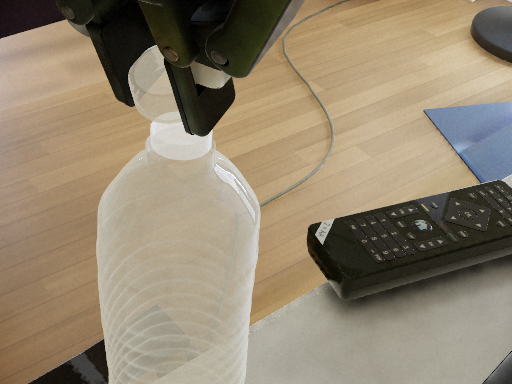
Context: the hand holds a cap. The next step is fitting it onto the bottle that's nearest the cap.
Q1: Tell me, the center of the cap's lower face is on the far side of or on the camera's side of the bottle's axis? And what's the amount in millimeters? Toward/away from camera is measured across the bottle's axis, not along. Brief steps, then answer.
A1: Leading end at (173, 92), bottle at (181, 127)
Gap along the axis ≈ 12.8 mm
Pushed straight on, it lands at (173, 123)
Its miss has a component of 3.6 px away from the camera
Scale that way ≈ 1.54 px/mm
Offset = 3.6 / 1.54 = 2.3 mm
Answer: Far side, 2.3 mm
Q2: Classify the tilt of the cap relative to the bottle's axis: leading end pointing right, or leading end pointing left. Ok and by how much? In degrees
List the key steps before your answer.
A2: Leading end at (173, 92)
10 mm back along its center line: (167, 72)
If it were straight, that would be at (174, 66)
The difference has a component of 6.3 px left
At about 3.01 px/mm, that's 6.3 / 3.01 = 2.1 mm
Its tail end leans asin(2.1 / 10) = 12° that way, so its leading end points right
Answer: Right, 12°
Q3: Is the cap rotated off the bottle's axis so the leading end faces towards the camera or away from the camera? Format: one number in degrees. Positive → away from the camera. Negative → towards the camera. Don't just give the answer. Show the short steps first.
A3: If it were straight, the cap would be seen about 60° from end-on
It's seen about 43° from end-on
Its tail end leans 60 - 43 = 17° towards the camera, so its leading end points away from the camera
Answer: 17
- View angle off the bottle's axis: 57°
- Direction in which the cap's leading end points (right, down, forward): [0.12, 0.55, 0.83]
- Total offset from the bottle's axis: 3.6 mm
